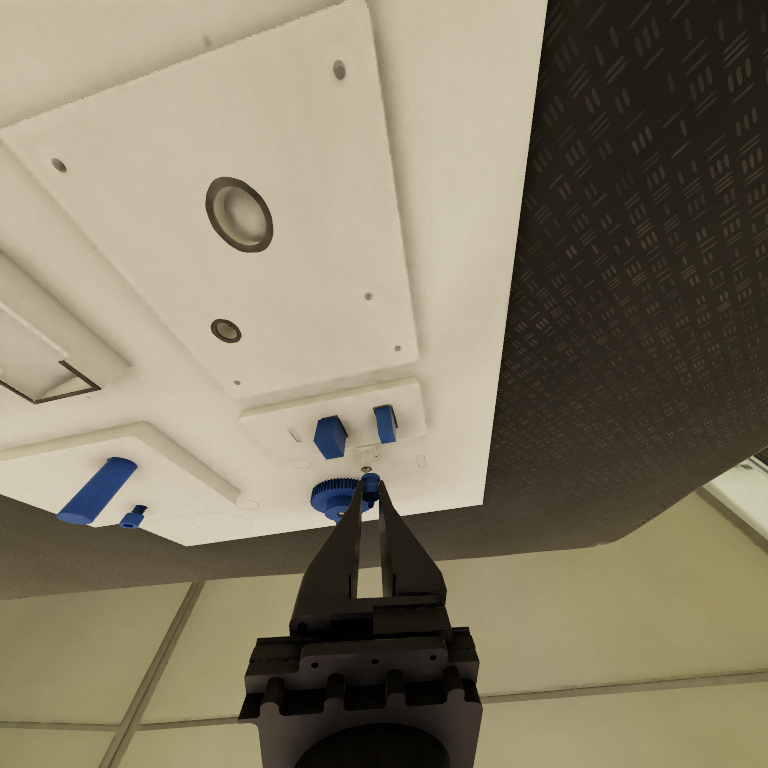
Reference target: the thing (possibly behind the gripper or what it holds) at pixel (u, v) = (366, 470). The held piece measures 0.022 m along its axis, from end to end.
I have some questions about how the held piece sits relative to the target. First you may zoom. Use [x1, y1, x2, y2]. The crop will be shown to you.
[320, 430, 420, 530]
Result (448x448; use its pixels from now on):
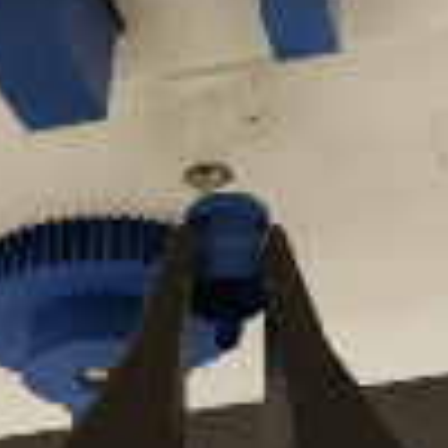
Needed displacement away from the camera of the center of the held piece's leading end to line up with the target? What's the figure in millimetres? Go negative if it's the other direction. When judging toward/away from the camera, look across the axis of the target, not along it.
-2.4
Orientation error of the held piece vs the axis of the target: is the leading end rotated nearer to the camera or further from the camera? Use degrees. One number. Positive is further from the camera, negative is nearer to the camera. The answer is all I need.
+7
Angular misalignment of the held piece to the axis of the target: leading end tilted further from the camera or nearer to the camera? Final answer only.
Further
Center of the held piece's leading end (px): (227, 216)
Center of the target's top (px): (208, 180)
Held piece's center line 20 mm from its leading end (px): (226, 331)
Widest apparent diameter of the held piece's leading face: 87 px
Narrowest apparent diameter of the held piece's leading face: 54 px
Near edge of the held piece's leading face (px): (227, 188)
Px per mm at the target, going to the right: 5.9
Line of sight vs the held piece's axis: 55°
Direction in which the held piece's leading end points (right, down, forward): [-0.04, -0.54, 0.84]
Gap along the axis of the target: 5.4 mm
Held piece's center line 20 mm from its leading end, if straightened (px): (228, 339)
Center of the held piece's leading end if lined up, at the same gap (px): (208, 210)
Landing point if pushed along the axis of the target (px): (227, 186)
